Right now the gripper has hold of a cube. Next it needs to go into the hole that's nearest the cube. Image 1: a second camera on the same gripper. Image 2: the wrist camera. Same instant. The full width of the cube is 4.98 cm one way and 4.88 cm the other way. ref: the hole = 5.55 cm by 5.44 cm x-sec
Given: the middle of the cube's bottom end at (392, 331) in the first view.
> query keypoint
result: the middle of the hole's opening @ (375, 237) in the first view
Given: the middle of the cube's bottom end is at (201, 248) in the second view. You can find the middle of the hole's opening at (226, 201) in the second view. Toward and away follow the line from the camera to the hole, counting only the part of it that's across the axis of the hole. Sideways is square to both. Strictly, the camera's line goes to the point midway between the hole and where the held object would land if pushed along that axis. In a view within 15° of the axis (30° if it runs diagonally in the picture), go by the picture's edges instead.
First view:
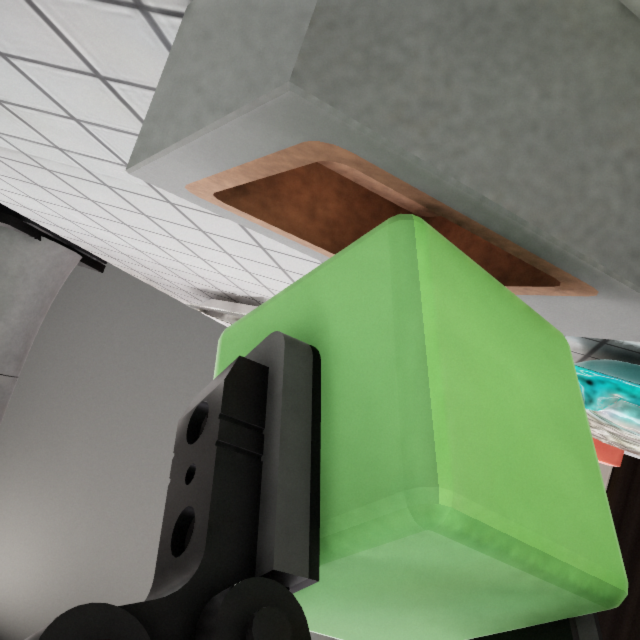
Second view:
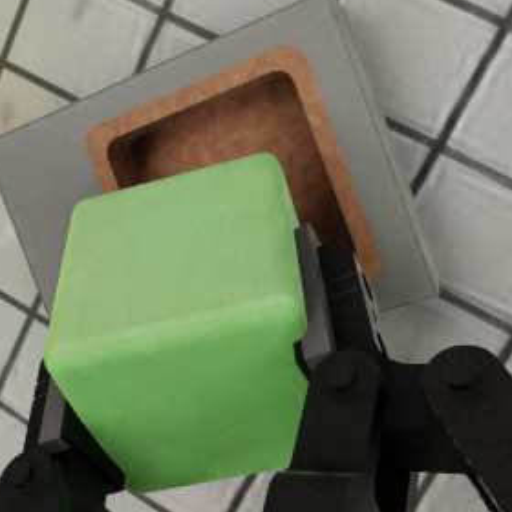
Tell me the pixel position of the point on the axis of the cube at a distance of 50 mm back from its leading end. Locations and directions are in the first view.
(408, 598)
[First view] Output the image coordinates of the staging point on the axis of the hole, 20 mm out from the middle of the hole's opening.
(345, 330)
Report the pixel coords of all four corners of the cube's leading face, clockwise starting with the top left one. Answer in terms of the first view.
(217, 328), (405, 200), (567, 333), (383, 419)
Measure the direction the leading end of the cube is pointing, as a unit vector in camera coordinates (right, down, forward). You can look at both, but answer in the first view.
[0.02, -0.79, 0.61]
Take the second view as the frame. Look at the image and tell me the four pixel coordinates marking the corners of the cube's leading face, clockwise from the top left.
(73, 199), (273, 146), (317, 292), (143, 331)
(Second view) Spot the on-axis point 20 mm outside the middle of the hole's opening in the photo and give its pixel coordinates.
(205, 210)
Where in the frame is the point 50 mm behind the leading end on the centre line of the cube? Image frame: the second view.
(202, 412)
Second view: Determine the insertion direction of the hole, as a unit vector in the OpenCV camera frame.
[0.30, -0.15, 0.94]
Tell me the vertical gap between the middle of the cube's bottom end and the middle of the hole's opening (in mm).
17.8 mm
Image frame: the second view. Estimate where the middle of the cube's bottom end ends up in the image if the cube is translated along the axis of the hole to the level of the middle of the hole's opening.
(220, 237)
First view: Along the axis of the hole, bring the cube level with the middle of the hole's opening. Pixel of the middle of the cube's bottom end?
(419, 245)
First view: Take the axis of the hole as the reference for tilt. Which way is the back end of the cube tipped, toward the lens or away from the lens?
Toward the lens
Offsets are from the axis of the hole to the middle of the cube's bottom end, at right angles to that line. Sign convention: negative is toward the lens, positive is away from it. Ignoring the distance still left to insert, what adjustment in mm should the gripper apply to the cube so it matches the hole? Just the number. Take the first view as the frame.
4.4
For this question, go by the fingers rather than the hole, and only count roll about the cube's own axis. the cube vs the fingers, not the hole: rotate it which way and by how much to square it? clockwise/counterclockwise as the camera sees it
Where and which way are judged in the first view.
counterclockwise, 8.8°
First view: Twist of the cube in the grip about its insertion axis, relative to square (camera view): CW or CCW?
CW
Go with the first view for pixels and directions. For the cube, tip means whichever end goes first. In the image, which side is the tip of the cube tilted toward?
Left
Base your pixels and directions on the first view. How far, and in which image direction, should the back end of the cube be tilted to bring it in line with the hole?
15.6° to the left
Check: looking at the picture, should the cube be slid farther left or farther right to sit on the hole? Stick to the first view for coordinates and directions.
Farther left
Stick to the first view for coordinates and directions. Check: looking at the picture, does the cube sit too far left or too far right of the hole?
Too far right
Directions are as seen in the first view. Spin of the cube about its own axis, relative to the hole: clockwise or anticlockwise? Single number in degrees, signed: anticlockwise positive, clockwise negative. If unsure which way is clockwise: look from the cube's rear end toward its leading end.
-8.4
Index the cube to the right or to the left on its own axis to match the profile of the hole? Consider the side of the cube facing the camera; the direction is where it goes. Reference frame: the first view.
Left
